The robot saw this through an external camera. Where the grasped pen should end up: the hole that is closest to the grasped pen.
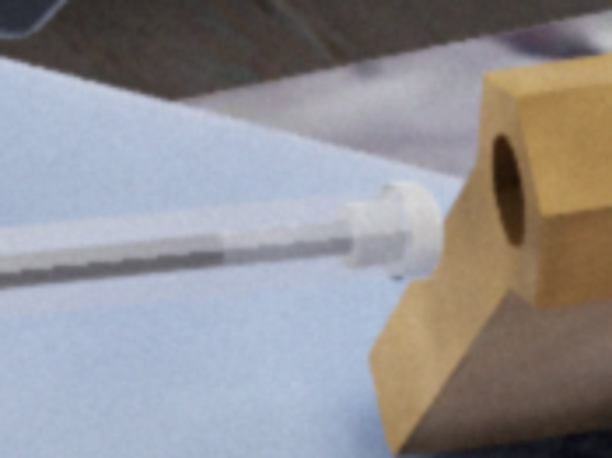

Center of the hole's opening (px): [508, 190]
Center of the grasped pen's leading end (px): [427, 229]
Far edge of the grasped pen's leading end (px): [408, 231]
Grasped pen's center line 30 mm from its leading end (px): [74, 265]
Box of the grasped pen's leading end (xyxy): [407, 180, 446, 278]
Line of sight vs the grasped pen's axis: 67.0°
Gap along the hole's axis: 8 mm
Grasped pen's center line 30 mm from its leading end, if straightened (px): [59, 284]
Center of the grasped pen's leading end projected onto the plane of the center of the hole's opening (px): [528, 213]

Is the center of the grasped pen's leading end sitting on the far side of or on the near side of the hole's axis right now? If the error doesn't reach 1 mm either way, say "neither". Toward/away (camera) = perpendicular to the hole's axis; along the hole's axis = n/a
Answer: Near side

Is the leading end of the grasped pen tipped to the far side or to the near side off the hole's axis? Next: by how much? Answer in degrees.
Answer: Far side, 9.9°

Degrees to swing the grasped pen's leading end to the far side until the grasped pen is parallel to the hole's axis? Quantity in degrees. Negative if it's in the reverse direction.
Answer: -9.9
